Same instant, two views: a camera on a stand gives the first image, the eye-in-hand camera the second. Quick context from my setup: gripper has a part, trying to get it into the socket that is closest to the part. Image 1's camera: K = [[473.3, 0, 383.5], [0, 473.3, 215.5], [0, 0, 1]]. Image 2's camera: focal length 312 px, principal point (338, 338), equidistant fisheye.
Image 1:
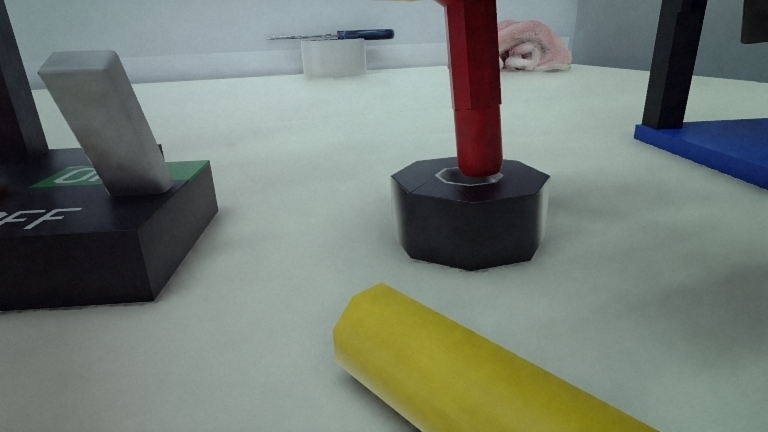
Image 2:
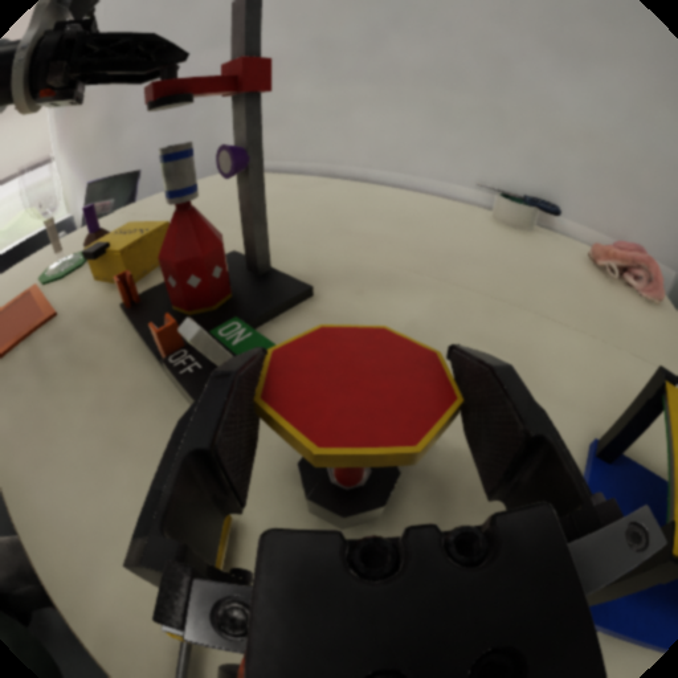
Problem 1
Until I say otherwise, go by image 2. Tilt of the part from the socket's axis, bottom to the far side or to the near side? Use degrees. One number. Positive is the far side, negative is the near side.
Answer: -7.8
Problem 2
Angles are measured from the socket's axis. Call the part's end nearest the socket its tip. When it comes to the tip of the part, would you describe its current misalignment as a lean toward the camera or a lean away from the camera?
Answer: Toward
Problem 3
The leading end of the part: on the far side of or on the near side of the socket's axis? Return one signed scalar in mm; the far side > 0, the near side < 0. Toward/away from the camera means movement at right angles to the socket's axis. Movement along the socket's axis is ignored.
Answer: -4.6
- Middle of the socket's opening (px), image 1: (468, 175)
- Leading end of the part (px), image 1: (480, 173)
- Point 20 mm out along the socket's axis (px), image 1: (470, 108)
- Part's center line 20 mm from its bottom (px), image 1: (476, 103)
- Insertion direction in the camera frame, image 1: [0.03, 0.93, 0.37]
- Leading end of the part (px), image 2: (348, 476)
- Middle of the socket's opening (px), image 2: (349, 469)
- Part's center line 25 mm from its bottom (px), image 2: (352, 442)
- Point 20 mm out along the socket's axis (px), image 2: (351, 447)
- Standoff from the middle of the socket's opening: 1.5 mm
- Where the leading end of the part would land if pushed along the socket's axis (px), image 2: (348, 478)
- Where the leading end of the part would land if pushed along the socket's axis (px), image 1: (480, 178)
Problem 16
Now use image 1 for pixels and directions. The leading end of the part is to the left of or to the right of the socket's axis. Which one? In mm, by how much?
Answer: Right, 3.5 mm
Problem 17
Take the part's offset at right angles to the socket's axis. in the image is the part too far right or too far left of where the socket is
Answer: too far right
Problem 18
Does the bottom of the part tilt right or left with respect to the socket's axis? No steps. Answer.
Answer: Right
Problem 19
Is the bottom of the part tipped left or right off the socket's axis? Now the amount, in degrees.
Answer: Right, 6.0 degrees
